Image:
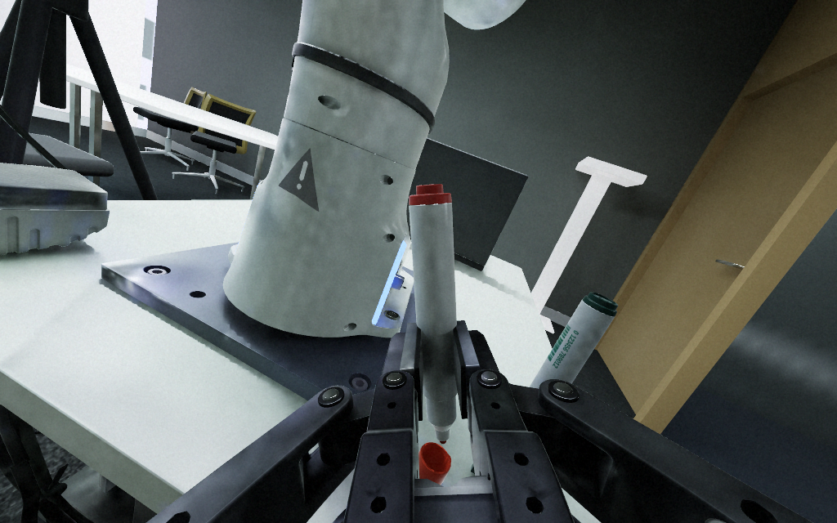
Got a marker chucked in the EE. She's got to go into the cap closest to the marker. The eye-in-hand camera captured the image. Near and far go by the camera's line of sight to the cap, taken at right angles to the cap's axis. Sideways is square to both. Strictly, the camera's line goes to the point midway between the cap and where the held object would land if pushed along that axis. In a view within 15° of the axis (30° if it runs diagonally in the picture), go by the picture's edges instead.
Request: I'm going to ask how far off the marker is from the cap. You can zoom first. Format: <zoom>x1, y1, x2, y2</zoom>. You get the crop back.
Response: <zoom>380, 380, 500, 500</zoom>
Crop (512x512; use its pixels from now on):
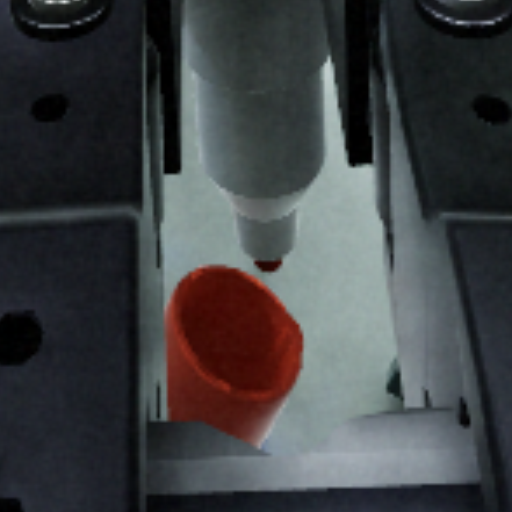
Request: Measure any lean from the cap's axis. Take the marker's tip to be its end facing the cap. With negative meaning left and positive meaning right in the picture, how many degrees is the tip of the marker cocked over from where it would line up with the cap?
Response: 23°
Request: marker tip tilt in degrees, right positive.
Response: 23
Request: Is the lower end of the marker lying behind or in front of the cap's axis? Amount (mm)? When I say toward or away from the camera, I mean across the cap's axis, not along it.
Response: 0.0 mm
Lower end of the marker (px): (268, 266)
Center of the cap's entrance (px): (237, 329)
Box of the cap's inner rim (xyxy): [179, 272, 295, 392]
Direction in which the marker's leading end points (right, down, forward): [0.06, 0.97, 0.22]
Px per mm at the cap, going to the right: 9.1
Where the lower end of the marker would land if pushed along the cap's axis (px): (236, 328)
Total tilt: 24 deg
